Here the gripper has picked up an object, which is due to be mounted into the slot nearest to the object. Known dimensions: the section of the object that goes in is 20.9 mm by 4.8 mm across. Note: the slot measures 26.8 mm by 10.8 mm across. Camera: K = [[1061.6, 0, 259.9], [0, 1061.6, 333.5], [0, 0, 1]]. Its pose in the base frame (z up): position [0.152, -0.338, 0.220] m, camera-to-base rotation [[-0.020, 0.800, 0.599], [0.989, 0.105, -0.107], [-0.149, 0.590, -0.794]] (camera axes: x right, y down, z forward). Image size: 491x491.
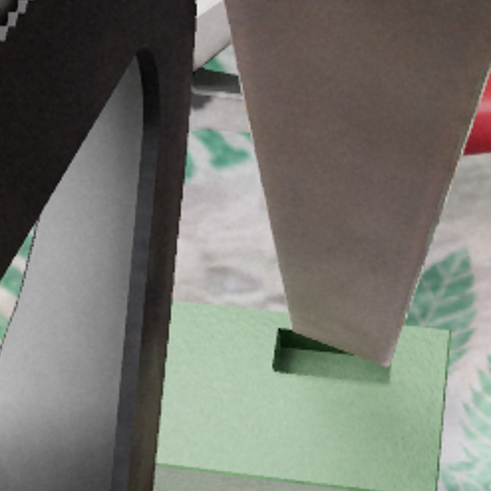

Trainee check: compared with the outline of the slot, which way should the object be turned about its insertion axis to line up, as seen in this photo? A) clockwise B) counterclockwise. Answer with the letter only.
B
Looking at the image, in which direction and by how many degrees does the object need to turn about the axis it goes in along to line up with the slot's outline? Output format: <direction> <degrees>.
counterclockwise 15
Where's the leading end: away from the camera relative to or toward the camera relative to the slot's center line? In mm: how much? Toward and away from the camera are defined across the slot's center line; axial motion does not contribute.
toward, 7 mm
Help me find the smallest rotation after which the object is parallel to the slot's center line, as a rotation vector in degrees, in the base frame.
[0, -7, 1]
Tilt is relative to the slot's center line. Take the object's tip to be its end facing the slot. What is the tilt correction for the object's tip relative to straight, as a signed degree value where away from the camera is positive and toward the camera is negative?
-7°
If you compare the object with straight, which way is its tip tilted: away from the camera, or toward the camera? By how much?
Away from the camera, 7 degrees
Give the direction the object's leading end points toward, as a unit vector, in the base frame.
[0.76, -0.01, -0.65]
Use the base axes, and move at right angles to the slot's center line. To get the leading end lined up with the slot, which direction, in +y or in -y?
-y
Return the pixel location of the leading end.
(343, 339)
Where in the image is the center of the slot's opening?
(332, 356)
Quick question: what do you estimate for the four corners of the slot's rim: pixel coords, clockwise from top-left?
(277, 327), (393, 340), (389, 385), (271, 371)
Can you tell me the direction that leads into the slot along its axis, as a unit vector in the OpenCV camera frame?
[0.07, 0.34, 0.94]
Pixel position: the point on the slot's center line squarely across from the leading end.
(332, 305)
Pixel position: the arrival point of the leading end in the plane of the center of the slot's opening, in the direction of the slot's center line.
(342, 385)
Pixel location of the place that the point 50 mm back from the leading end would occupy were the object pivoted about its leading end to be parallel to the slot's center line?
(346, 230)
